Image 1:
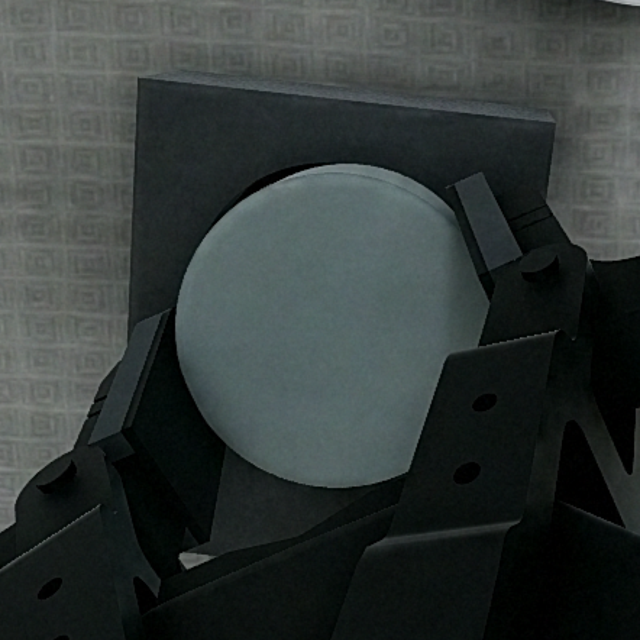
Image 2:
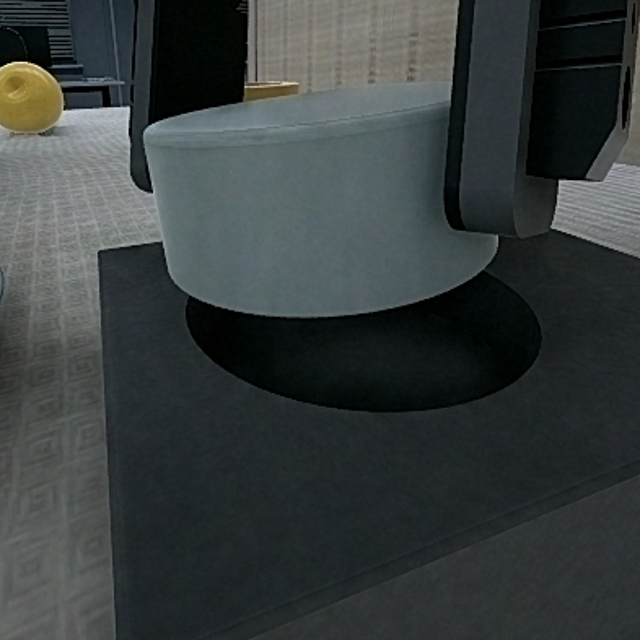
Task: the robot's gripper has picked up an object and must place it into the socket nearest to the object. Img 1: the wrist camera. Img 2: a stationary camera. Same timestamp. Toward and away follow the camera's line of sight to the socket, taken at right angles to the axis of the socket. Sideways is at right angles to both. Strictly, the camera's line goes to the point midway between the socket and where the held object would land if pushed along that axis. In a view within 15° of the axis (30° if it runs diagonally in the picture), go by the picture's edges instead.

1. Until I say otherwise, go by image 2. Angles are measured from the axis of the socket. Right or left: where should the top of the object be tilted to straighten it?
right
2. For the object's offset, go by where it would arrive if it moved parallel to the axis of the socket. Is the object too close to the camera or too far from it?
Too far
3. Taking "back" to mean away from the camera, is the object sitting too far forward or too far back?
too far back
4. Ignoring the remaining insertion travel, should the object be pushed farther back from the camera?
No.
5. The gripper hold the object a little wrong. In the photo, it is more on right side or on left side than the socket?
Left side
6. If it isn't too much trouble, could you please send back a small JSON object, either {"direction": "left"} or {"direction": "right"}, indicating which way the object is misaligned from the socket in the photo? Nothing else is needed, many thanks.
{"direction": "left"}
